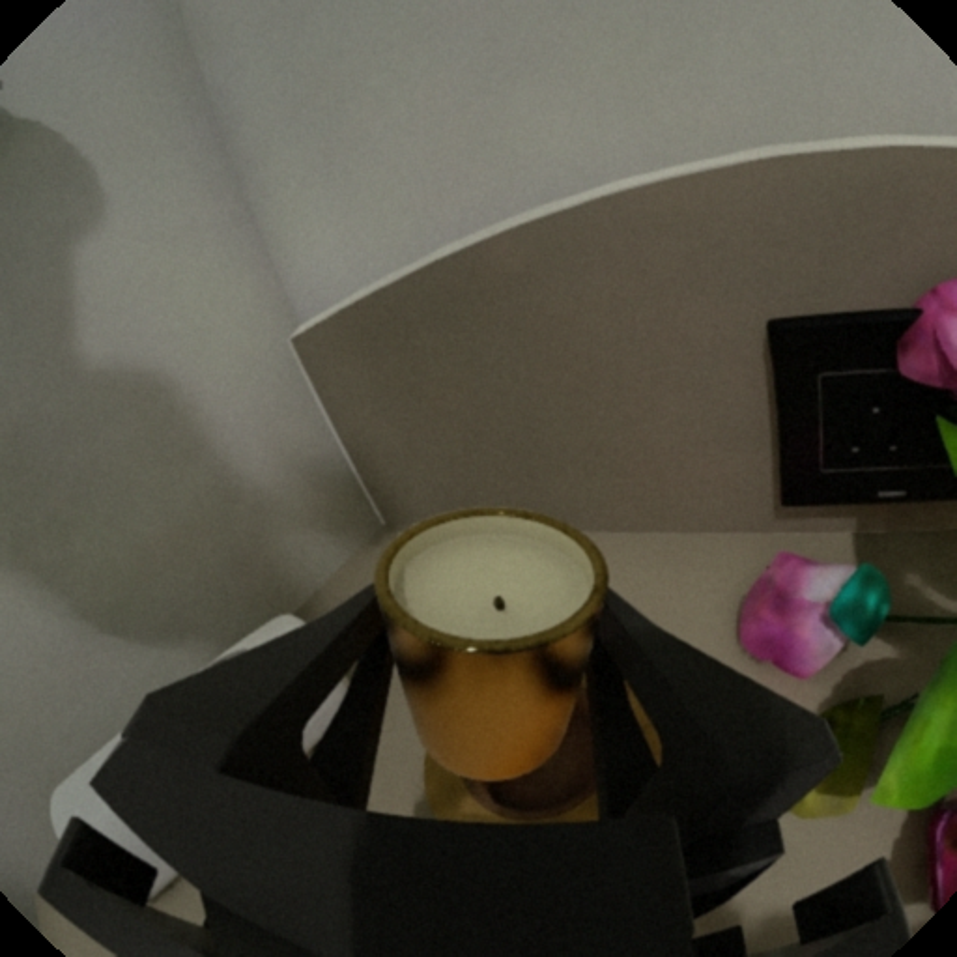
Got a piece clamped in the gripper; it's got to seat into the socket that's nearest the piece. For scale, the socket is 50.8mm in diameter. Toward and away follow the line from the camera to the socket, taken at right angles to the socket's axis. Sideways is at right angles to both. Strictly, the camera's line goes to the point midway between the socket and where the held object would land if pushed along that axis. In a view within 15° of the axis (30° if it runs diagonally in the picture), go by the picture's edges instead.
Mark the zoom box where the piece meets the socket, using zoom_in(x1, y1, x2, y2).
zoom_in(240, 477, 720, 957)
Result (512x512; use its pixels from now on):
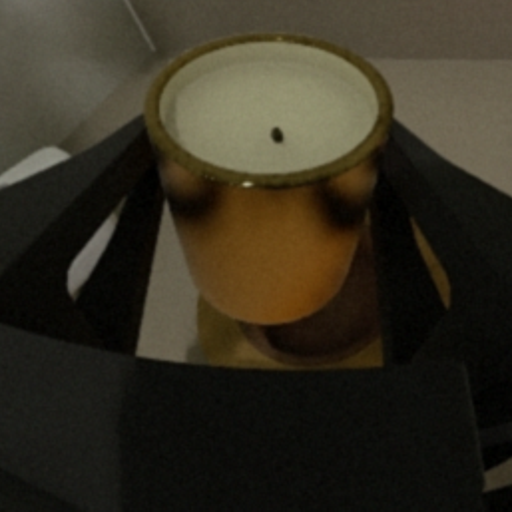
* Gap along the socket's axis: 24.5 mm
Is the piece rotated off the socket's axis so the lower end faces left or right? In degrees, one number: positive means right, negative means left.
-19
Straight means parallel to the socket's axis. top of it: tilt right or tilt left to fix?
left
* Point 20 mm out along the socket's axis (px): x=298, y=259
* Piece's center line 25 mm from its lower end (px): x=268, y=206
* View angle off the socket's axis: 31 deg
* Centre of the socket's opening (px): x=316, y=286
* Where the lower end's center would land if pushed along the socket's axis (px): x=293, y=291
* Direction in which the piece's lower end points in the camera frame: [0.02, 0.90, 0.43]
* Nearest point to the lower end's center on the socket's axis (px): x=293, y=252
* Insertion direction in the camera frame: [0.36, 0.84, 0.41]
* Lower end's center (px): x=268, y=257
